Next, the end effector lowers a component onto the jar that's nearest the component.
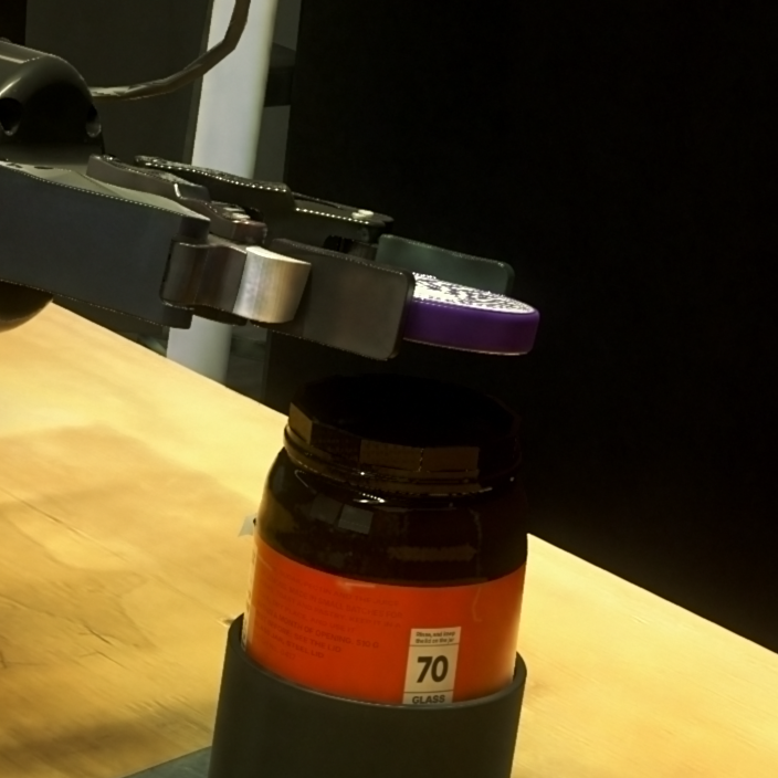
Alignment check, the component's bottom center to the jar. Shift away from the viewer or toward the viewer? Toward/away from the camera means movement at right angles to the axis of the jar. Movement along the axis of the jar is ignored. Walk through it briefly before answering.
Bottom at (403, 323), jar at (407, 409)
Gap along the axis ≈ 24.0 mm
Pushed straight on, it lands at (393, 413)
Its miss has a component of 5.9 px toward the viewer
Scale that way ≈ 1.2 px/mm
Offset = 5.9 / 1.2 = 4.9 mm
Final answer: away

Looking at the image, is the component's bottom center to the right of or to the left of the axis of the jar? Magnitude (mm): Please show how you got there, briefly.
Bottom at (403, 323), jar at (407, 409)
Gap along the axis ≈ 24.0 mm
Pushed straight on, it lands at (393, 413)
Its miss has a component of 13.1 px to the left
Scale that way ≈ 3.93 px/mm
Offset = 13.1 / 3.93 = 3.3 mm
Final answer: 3.3 mm left

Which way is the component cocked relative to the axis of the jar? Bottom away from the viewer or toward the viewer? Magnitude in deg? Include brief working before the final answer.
If it were straight, the component would be seen about 74° from end-on
It's seen about 83° from end-on
Its tail end leans 83 - 74 = 9° away from the viewer, so its bottom points toward the viewer
Final answer: 9° toward

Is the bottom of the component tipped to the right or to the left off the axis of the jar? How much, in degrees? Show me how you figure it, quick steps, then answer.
Bottom at (403, 323)
10 mm back along its center line: (412, 284)
If it were straight, that would be at (408, 285)
The difference has a component of 3.7 px to the right
At about 3.98 px/mm, that's 3.7 / 3.98 = 0.9 mm
Its tail end leans asin(0.9 / 10) = 5° that way, so its bottom points to the left
Final answer: 5° left

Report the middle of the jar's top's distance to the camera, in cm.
84.4 cm

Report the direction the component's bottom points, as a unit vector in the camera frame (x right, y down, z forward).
[-0.21, 0.97, 0.14]
